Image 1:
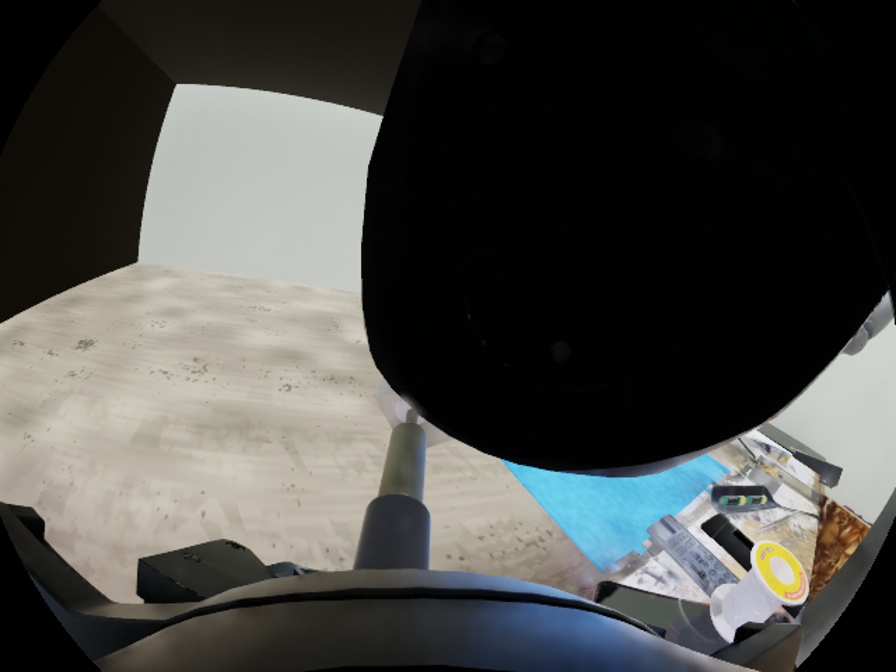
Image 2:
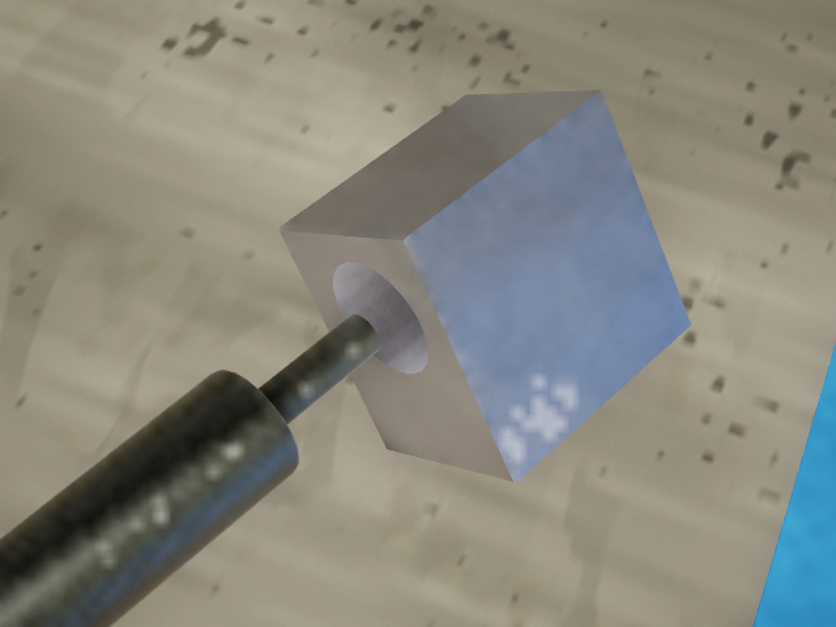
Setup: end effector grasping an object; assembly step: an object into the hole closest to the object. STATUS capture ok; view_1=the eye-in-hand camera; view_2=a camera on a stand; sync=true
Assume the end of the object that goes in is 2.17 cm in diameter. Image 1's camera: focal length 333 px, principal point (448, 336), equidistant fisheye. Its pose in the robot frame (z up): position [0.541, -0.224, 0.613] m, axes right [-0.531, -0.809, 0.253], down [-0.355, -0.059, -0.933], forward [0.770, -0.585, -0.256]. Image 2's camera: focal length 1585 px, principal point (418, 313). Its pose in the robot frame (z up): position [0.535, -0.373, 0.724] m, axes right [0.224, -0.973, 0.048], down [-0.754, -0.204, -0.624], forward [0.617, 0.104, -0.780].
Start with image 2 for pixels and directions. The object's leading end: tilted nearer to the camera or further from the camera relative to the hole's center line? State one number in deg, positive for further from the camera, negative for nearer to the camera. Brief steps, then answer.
Leading end at (365, 331)
50 mm back along its center line: (147, 508)
If it were straight, that would be at (148, 501)
The difference has a component of 5.6 px further from the camera
At about 1.81 px/mm, that's 5.6 / 1.81 = 3.1 mm
Its back end leans asin(3.1 / 50) = 4° that way, so its leading end points nearer to the camera
=> -4

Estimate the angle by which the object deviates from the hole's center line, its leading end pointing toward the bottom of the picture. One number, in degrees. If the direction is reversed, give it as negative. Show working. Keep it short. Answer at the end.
Leading end at (365, 331)
50 mm back along its center line: (147, 508)
If it were straight, that would be at (148, 501)
The difference has a component of 5.1 px toward the bottom of the picture
At about 6.14 px/mm, that's 5.1 / 6.14 = 0.8 mm
Its back end leans asin(0.8 / 50) = 1° that way, so its leading end points toward the top of the picture
=> -1
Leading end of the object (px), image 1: (412, 413)
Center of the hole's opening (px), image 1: (412, 410)
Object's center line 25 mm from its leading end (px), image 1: (409, 435)
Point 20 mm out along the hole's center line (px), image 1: (410, 425)
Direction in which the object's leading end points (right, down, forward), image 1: [-0.01, -0.33, 0.94]
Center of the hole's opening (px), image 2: (379, 318)
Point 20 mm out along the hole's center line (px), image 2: (298, 382)
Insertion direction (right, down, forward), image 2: [0.69, -0.54, 0.48]
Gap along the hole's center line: 3.7 mm
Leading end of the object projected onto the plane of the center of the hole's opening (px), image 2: (380, 320)
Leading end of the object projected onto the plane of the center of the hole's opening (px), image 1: (412, 410)

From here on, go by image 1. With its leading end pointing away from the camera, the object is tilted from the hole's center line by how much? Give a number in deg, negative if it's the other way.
-3

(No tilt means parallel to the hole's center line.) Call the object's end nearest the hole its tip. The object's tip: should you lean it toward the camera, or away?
away
